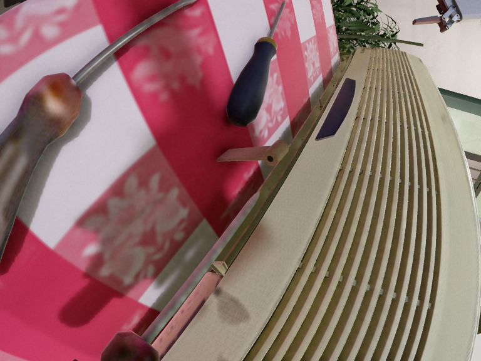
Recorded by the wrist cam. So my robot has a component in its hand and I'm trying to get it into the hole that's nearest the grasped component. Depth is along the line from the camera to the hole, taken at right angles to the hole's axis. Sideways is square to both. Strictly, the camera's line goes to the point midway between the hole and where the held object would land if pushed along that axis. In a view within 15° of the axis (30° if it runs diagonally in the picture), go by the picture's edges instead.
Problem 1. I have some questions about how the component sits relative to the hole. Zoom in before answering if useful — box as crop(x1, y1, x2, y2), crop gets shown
crop(230, 120, 330, 220)
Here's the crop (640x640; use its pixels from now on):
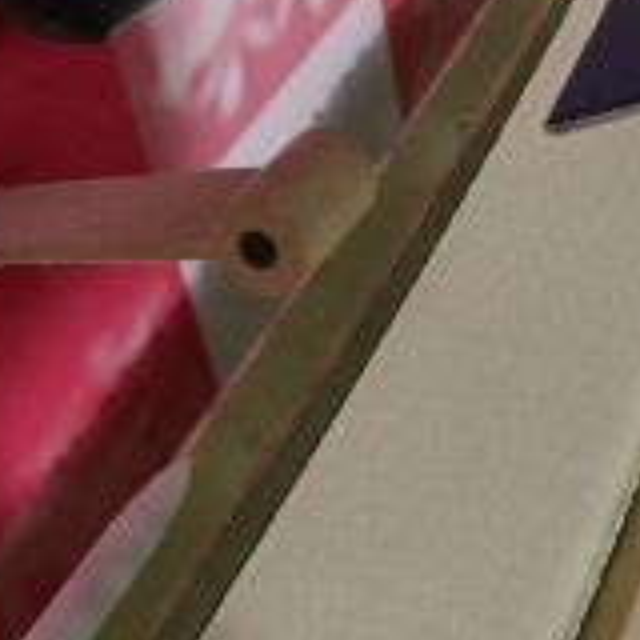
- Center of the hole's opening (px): x=257, y=249
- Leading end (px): x=188, y=460
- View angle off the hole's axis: 43 deg
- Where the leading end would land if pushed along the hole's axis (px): x=334, y=288
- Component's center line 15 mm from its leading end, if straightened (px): x=104, y=557

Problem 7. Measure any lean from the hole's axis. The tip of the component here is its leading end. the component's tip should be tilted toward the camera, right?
yes

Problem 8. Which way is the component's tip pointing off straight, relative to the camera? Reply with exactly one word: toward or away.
away

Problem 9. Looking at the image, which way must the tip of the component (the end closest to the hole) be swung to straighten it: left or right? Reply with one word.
right

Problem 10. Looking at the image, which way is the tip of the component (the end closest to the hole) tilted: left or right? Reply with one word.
left
